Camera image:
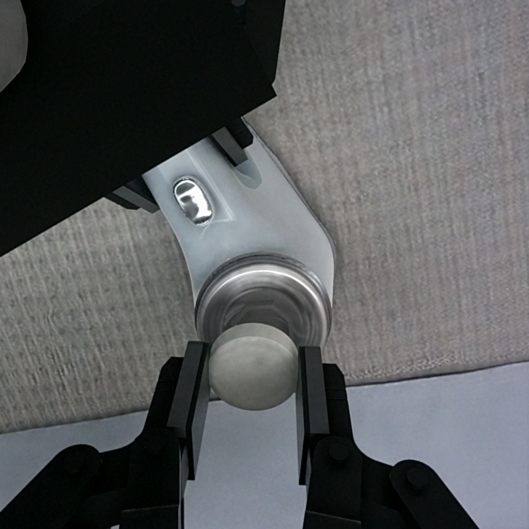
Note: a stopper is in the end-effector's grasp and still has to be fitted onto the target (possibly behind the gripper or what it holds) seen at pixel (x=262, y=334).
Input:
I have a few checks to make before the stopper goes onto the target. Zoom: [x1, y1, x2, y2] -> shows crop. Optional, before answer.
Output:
[190, 280, 330, 420]
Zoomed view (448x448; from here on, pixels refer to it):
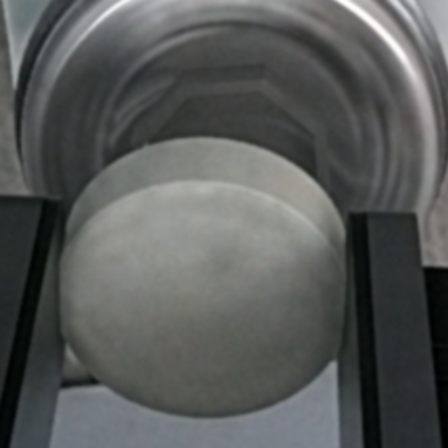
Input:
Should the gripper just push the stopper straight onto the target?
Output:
Not yet. Swing the stopper's tail end 11° closer to the camera, pivoting on its leading end. Move the stopper 2.5 mm right. Then guide it straight on.
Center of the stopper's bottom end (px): (205, 257)
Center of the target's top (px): (231, 174)
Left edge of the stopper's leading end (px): (63, 249)
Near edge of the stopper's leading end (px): (210, 137)
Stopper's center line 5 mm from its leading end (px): (203, 287)
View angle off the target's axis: 23°
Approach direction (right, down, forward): [0.01, -0.27, 0.96]
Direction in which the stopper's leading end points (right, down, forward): [0.03, -0.45, 0.89]
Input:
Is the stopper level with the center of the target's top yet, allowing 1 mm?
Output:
No
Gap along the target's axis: 22.5 mm
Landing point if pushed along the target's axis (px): (211, 173)
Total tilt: 11°
